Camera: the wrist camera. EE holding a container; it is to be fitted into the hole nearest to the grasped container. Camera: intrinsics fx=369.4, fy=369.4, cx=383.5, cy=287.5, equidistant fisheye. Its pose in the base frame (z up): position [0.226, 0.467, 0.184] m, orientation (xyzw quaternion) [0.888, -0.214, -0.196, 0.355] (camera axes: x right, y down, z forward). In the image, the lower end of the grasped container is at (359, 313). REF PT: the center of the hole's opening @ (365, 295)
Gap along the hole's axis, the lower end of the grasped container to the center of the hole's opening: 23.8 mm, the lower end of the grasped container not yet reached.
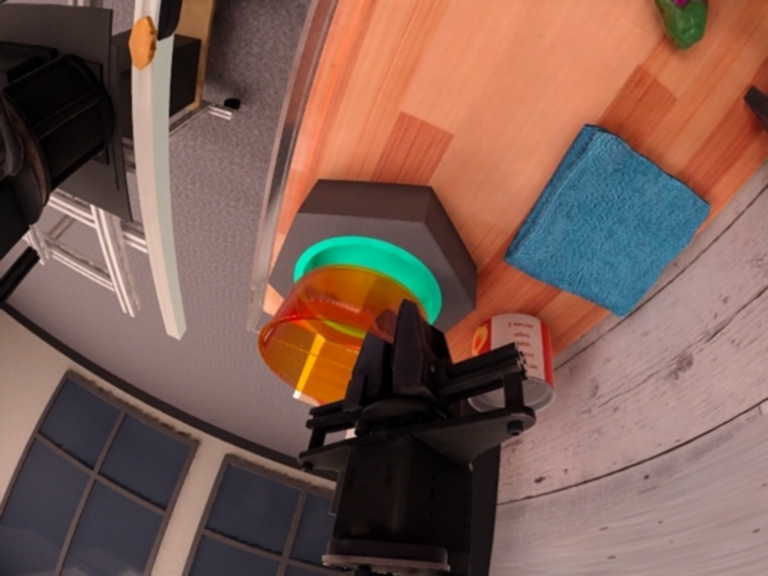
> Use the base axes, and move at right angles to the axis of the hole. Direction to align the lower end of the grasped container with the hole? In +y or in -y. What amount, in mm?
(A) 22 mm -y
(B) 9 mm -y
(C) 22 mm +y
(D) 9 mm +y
B
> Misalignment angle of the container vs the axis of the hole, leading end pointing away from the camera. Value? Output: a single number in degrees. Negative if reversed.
0.3
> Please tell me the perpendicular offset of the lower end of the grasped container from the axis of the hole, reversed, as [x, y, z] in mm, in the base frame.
[-8.6, -8.7, 0.0]
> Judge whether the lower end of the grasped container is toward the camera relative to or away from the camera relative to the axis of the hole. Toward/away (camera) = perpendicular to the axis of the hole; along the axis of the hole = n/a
Toward
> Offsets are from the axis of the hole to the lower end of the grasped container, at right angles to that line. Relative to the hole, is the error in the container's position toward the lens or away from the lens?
Toward the lens
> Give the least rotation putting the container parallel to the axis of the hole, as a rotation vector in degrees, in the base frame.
[1, 0, 0]
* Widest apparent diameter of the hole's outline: 133 px
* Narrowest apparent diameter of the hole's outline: 87 px
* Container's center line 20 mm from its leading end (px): (349, 342)
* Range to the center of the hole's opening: 22.9 cm
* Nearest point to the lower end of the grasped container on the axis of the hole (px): (356, 325)
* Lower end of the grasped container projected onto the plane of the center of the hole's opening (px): (368, 283)
